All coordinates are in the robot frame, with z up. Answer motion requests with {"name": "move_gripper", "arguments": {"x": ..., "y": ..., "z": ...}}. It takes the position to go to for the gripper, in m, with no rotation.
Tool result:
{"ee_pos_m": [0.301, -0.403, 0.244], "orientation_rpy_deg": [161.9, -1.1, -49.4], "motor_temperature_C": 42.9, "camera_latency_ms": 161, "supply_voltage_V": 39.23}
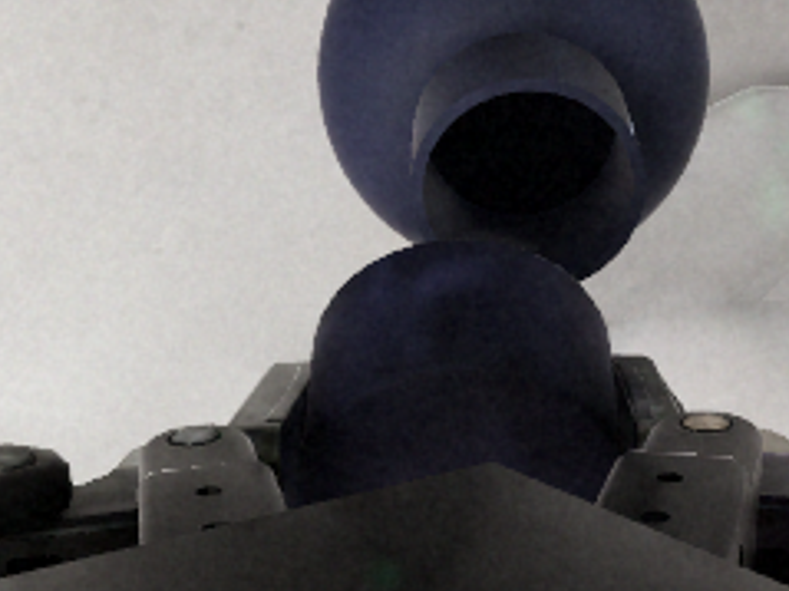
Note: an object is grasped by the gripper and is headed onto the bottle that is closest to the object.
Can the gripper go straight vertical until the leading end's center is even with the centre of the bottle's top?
{"name": "move_gripper", "arguments": {"x": 0.301, "y": -0.403, "z": 0.219}}
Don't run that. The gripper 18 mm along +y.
{"name": "move_gripper", "arguments": {"x": 0.301, "y": -0.385, "z": 0.244}}
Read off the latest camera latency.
161 ms
